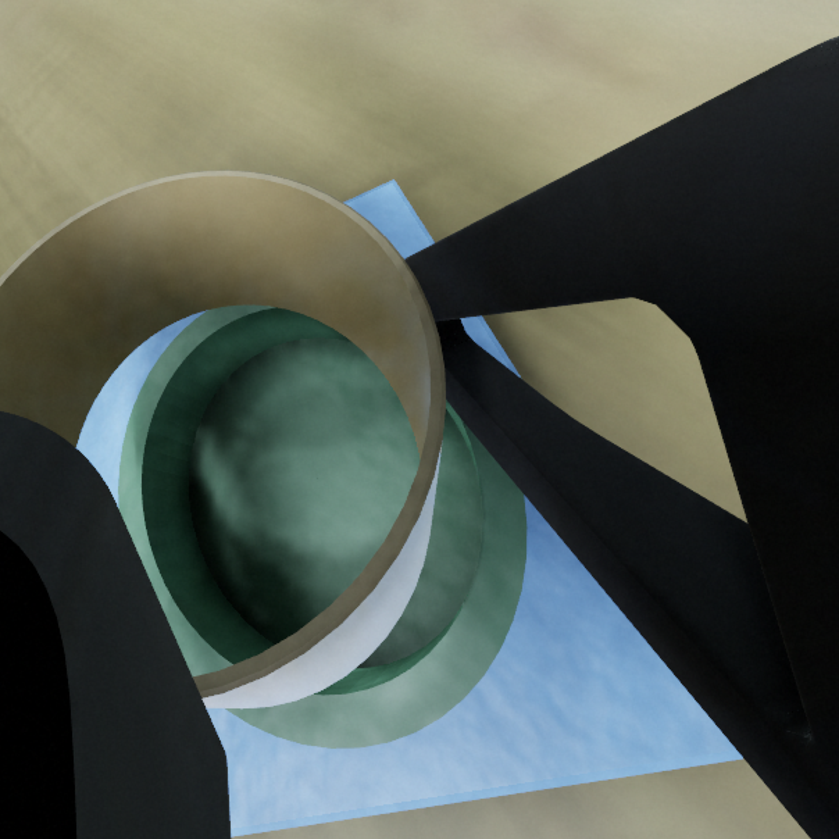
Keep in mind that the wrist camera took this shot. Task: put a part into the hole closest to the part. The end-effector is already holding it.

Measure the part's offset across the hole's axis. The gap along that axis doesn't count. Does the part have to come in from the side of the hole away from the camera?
Yes
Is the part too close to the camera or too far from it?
Too far
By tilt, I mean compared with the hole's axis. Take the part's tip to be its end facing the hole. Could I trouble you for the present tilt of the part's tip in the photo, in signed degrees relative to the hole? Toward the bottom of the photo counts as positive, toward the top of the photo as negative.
+13°
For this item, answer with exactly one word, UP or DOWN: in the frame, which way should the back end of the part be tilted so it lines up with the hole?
DOWN
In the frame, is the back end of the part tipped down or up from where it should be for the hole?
up
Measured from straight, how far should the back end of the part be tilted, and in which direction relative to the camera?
4°, away from the camera
